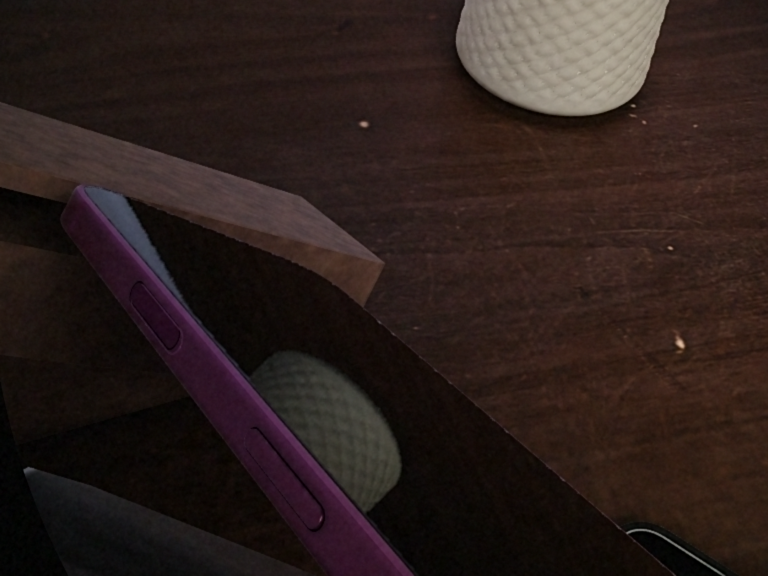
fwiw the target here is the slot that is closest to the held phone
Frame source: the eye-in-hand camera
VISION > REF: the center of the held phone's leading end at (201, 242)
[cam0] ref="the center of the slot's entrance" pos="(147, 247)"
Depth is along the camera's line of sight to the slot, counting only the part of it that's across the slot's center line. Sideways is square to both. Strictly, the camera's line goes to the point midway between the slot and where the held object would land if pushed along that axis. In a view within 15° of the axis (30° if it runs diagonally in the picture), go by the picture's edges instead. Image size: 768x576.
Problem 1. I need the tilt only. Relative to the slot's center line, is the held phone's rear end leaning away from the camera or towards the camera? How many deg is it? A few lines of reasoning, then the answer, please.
Leading end at (201, 242)
50 mm back along its center line: (315, 356)
If it were straight, that would be at (316, 360)
The difference has a component of 3.5 px towards the camera
At about 3.74 px/mm, that's 3.5 / 3.74 = 0.9 mm
Its rear end leans asin(0.9 / 50) = 1° that way, so its leading end points away from the camera
Answer: Towards, 1 degree
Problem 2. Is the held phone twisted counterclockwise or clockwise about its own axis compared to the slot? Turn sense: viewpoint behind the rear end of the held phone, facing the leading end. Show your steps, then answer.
Across its leading end, its midline runs from (192, 257) to (209, 226)
Matched to the slot, that would run from (194, 257) to (207, 226)
So it's rolled about 6° clockwise
Answer: Clockwise
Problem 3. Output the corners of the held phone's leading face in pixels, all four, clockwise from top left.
(92, 180), (303, 264), (288, 291), (74, 214)
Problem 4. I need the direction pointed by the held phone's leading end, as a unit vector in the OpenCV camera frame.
[-0.56, -0.45, 0.69]
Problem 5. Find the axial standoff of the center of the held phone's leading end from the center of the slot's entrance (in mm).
12.8 mm
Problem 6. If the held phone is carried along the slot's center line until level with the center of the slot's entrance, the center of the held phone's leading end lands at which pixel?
(177, 218)
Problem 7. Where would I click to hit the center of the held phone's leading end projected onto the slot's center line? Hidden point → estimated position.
(169, 272)
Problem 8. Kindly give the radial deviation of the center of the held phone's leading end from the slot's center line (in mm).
9.6 mm
